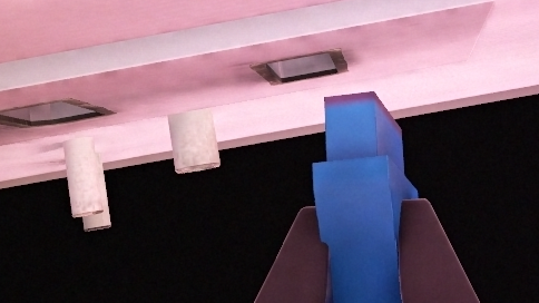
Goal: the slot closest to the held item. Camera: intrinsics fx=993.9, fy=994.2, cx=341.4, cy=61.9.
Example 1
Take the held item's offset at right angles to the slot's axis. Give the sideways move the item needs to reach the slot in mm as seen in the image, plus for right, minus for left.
-7 mm

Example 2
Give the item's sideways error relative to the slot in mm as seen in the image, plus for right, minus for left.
+7 mm

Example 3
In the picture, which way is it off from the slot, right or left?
right

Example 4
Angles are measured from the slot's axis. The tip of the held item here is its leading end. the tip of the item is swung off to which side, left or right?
right

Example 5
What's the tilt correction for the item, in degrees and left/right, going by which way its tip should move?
7.2° left

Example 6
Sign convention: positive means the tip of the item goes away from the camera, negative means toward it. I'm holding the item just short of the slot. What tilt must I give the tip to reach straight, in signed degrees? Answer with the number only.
-12.0

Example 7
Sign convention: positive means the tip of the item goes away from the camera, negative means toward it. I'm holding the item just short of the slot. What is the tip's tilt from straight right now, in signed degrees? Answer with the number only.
12.0

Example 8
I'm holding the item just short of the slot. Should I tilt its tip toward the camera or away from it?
Toward the camera.

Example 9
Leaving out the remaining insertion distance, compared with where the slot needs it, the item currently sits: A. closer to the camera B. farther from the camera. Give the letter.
A
